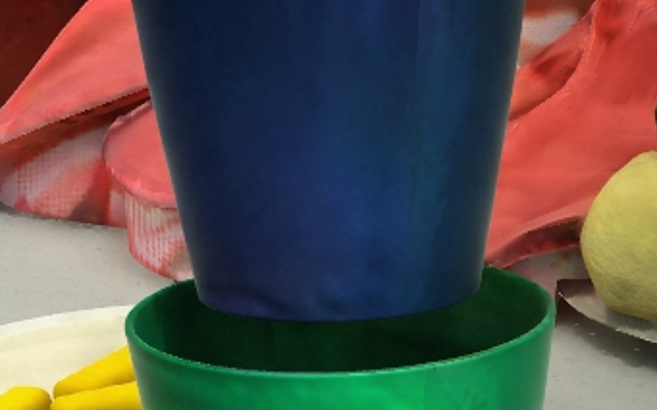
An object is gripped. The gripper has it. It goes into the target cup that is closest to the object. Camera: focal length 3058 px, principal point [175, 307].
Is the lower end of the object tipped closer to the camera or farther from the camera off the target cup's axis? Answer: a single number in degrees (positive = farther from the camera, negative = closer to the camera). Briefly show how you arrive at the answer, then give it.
If it were straight, the object would be seen about 74° from end-on
It's seen about 78° from end-on
Its upper end leans 78 - 74 = 4° farther from the camera, so its lower end points closer to the camera
So: -4
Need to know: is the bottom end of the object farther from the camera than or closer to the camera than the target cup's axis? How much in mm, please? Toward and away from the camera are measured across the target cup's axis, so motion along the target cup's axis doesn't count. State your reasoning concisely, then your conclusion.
Lower end at [338, 292], target cup at [339, 310]
Gap along the axis ≈ 3.6 mm
Pushed straight in, it lands at [339, 311]
Its miss has a component of 0.5 px closer to the camera
Scale that way ≈ 1.51 px/mm
Offset = 0.5 / 1.51 = 0.3 mm
So: closer, 0.3 mm
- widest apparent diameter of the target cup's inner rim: 414 px
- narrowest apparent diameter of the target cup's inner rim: 114 px
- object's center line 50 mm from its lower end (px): [329, 19]
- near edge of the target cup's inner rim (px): [341, 371]
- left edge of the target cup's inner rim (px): [131, 319]
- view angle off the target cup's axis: 74 degrees
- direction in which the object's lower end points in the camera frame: [0.04, 0.97, 0.22]
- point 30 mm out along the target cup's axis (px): [332, 150]
